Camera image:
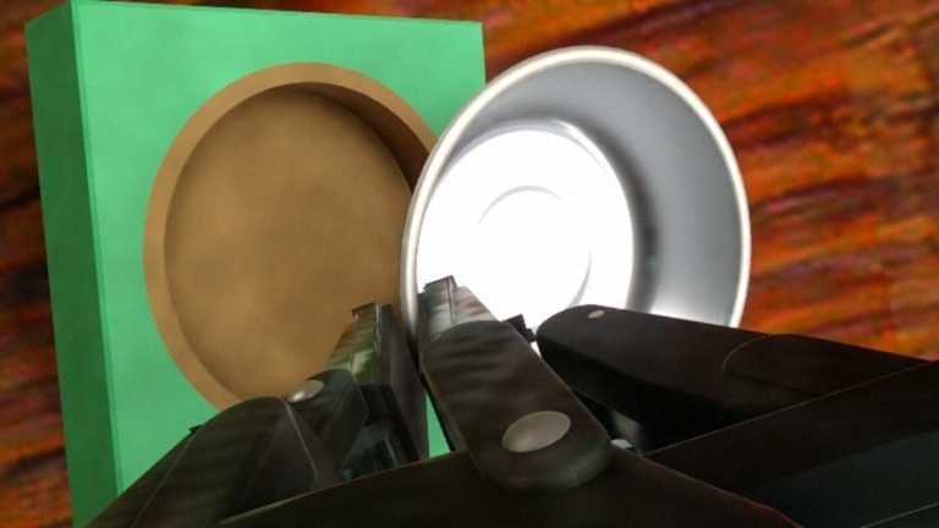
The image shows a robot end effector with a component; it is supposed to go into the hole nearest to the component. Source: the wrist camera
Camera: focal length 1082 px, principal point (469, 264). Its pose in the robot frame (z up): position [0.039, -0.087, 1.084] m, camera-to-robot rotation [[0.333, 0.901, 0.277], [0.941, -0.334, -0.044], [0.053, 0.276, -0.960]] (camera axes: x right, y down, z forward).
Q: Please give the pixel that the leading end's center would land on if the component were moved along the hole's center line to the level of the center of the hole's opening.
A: (426, 254)
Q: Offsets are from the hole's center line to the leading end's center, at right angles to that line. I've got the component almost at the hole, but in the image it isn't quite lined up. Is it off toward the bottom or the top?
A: bottom
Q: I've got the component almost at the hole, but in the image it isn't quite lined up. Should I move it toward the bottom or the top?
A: top
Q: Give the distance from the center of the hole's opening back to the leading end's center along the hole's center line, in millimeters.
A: 32.1
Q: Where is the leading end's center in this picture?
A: (526, 254)
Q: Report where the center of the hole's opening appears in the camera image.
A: (324, 251)
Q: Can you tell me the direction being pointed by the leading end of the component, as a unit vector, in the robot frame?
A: [-0.03, -0.49, -0.87]
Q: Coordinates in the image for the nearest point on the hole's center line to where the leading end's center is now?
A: (419, 250)
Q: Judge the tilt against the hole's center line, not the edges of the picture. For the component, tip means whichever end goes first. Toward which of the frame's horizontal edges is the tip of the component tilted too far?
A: Toward the top edge
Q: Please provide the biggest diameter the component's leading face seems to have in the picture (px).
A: 284
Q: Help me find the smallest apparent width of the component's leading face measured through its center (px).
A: 235
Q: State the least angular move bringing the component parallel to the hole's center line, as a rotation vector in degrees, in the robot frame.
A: [-10, -1, 1]
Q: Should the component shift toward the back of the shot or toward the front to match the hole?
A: Toward the front
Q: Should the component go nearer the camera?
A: Yes
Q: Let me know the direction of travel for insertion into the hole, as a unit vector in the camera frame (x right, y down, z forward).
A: [-0.63, -0.01, 0.78]
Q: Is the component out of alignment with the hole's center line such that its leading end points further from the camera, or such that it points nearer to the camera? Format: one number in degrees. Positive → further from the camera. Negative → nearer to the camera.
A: 8
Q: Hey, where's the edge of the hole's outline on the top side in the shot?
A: (323, 82)
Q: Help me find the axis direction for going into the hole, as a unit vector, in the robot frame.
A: [0.00, -0.63, -0.78]
